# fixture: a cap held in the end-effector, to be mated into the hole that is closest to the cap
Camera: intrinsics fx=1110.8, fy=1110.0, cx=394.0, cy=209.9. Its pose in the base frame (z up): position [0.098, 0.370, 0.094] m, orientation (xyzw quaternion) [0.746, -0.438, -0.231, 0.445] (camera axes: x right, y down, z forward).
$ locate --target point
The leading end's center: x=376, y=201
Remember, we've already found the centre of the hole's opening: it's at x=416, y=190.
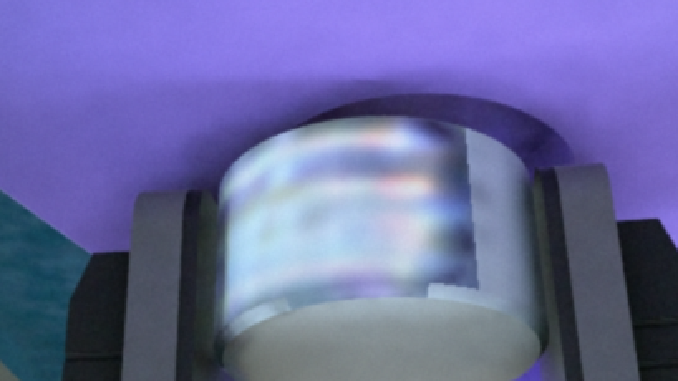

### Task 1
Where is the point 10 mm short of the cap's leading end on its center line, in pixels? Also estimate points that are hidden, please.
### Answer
x=380, y=286
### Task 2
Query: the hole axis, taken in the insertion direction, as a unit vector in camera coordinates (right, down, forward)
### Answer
[-0.05, -0.87, 0.50]
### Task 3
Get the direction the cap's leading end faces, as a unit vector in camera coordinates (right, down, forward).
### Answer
[-0.05, -0.89, 0.46]
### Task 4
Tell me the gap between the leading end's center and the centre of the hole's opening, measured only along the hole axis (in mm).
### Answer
3.6
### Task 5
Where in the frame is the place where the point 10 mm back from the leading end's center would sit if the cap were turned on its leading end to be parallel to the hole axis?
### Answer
x=380, y=284
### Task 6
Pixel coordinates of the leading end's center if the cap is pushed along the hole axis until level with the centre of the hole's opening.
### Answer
x=375, y=173
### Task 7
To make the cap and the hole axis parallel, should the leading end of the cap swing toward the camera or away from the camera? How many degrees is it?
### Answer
2° away
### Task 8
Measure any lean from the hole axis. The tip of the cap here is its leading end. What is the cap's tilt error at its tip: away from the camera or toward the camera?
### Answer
The tip is off by 2° toward the camera.
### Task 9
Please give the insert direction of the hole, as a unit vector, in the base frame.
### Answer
[0.00, 0.00, -1.00]
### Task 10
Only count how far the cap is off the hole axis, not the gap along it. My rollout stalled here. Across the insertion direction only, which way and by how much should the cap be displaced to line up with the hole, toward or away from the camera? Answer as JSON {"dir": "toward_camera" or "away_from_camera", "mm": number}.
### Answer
{"dir": "away_from_camera", "mm": 4.1}
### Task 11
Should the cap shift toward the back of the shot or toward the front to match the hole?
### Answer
Toward the back
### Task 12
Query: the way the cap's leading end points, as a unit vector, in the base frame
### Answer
[0.03, 0.02, -1.00]
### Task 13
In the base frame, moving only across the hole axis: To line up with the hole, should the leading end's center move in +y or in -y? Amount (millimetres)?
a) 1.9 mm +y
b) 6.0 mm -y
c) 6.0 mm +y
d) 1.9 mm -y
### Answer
b
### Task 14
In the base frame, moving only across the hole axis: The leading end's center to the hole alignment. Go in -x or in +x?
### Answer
-x
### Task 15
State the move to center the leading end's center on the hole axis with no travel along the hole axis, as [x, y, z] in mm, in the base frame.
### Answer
[-1.1, -6.0, 0.0]
